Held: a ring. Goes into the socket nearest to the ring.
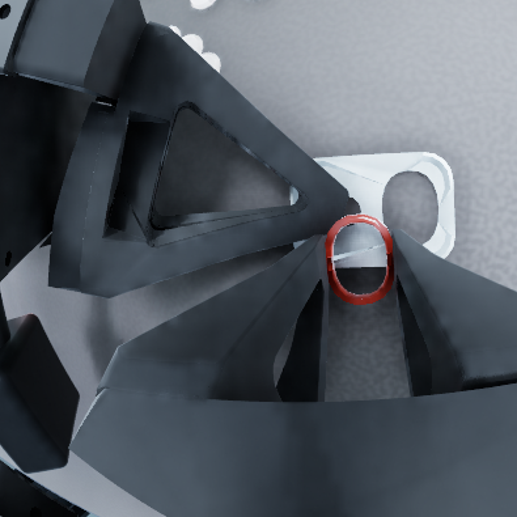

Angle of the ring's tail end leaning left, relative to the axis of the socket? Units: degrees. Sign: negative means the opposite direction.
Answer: -5
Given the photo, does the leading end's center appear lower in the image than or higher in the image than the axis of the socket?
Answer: lower
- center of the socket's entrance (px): (370, 210)
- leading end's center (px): (360, 258)
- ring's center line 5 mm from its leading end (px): (359, 261)
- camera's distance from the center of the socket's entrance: 11.9 cm
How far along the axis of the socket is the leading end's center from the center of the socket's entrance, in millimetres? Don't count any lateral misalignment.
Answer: Hard to tell when looking along the axis: about 0 to 7 mm. A side view would settle it.
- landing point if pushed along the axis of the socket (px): (361, 257)
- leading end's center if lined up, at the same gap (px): (370, 211)
